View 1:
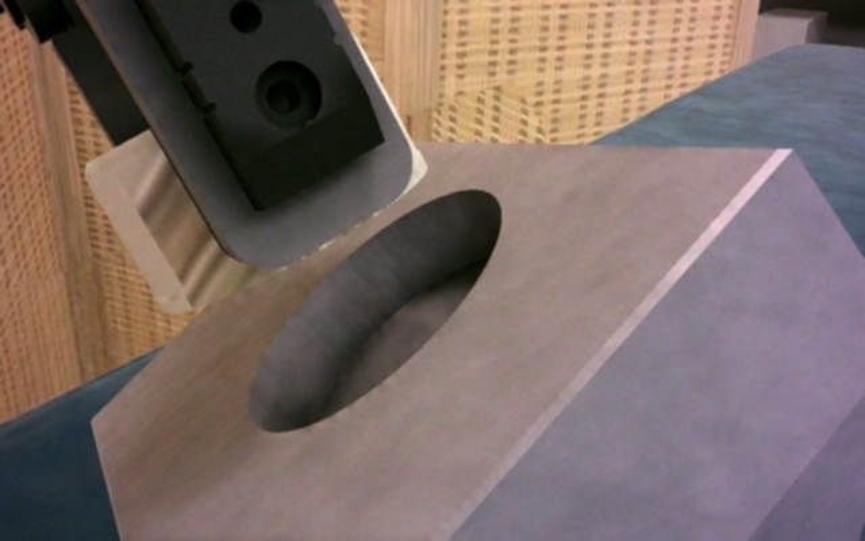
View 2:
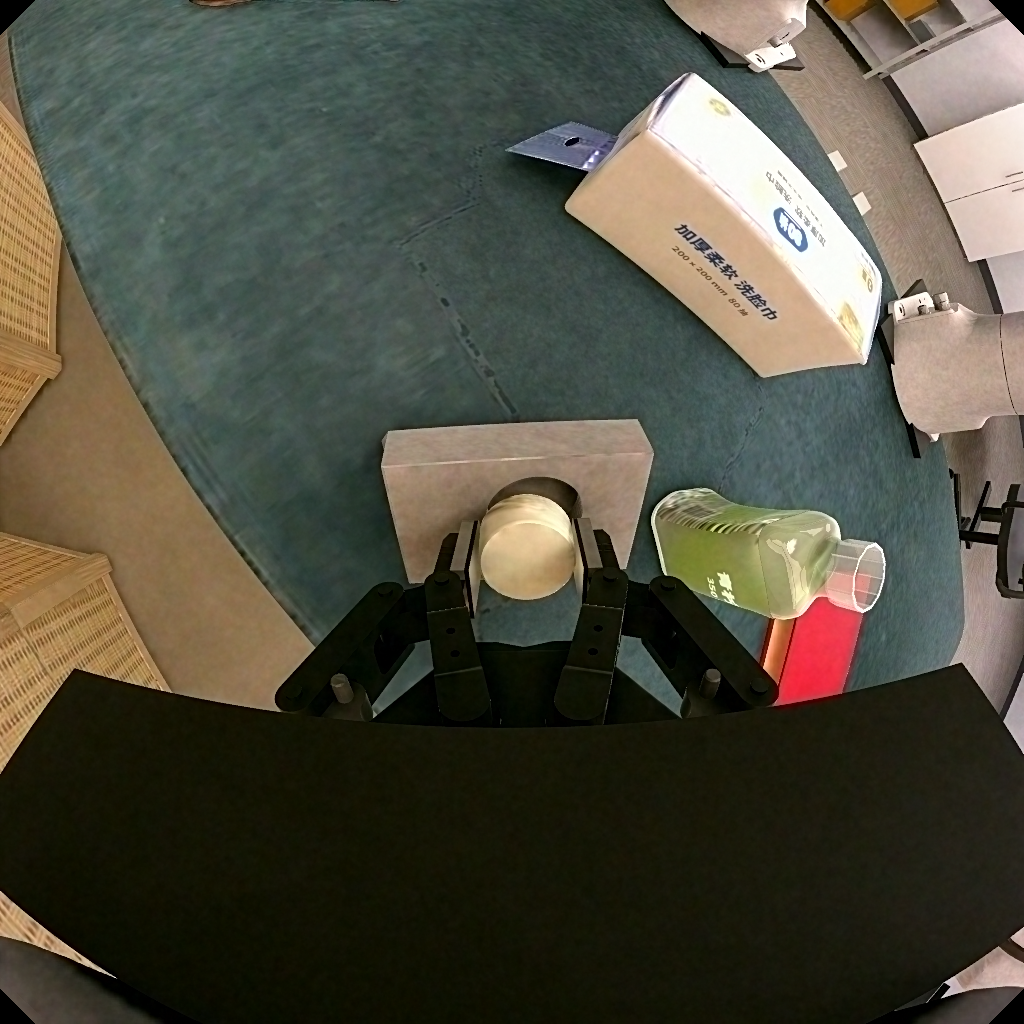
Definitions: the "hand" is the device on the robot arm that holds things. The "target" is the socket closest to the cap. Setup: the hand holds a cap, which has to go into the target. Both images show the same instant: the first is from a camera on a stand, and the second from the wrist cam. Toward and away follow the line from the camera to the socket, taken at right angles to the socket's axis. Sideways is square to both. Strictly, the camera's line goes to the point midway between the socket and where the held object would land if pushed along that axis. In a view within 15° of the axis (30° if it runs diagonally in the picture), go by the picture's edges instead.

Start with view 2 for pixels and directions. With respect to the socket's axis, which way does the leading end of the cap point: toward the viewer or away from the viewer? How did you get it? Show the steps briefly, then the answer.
Leading end at [525, 535]
20 mm back along its center line: [527, 563]
If it were straight, that would be at [531, 573]
The difference has a component of 8.6 px toward the viewer
At about 1.65 px/mm, that's 8.6 / 1.65 = 5.2 mm
Its back end leans asin(5.2 / 20) = 15° that way, so its leading end points away from the viewer
Answer: away
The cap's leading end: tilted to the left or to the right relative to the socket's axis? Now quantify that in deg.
right, 2 deg
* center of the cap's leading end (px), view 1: [295, 234]
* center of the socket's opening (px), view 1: [370, 303]
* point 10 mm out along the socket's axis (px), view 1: [318, 248]
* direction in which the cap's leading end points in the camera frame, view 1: [0.45, 0.86, 0.24]
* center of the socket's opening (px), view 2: [535, 514]
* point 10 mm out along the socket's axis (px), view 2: [537, 531]
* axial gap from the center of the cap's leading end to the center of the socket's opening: 12.1 mm
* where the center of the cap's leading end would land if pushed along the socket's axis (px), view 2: [523, 515]
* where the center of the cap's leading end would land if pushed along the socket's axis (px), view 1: [355, 298]
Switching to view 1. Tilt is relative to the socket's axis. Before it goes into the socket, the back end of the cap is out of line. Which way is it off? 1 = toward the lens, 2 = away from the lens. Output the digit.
2
